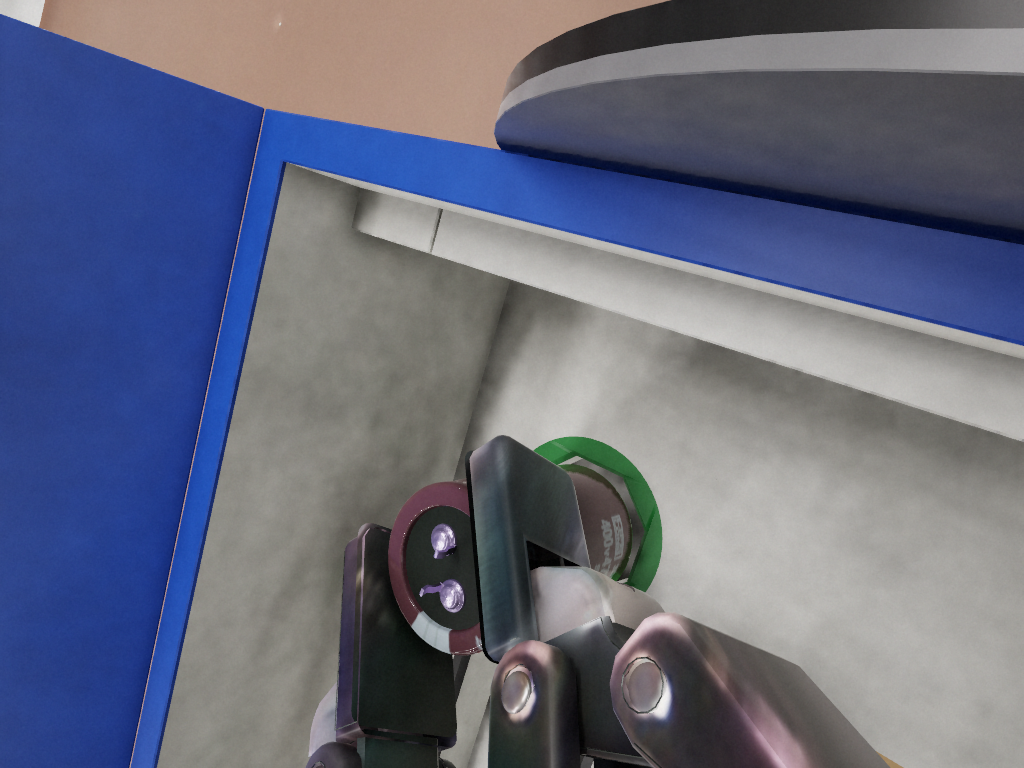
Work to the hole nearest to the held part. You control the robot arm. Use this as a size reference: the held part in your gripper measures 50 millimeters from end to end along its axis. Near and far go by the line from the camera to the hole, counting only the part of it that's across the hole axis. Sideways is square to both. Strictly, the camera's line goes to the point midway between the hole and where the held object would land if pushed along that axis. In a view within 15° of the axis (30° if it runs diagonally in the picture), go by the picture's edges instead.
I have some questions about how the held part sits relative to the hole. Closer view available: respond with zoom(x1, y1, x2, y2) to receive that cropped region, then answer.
zoom(330, 350, 730, 750)
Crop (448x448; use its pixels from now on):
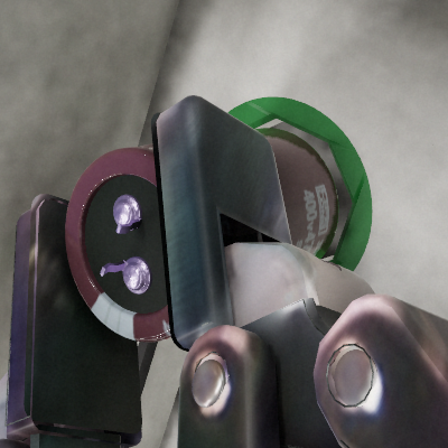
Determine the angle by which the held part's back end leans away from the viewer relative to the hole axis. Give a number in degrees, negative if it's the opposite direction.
0
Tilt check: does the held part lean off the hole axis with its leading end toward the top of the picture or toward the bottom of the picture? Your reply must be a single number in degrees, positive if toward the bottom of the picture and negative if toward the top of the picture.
1
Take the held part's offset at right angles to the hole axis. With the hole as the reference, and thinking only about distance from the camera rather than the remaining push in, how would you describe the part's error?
Closer to the camera than the target
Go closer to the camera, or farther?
Farther.
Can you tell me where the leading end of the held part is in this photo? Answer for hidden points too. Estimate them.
(275, 199)
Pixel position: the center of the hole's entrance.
(276, 197)
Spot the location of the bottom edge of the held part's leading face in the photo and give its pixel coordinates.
(299, 272)
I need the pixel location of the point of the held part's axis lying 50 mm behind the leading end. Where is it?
(112, 249)
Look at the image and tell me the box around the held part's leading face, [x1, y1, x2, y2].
[216, 127, 341, 273]
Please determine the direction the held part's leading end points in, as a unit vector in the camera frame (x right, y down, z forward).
[0.58, 0.03, 0.81]
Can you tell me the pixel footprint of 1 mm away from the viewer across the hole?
3.9
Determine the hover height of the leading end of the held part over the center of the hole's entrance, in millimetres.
4.9 mm
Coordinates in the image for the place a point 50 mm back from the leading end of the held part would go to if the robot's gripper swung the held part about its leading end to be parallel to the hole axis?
(114, 254)
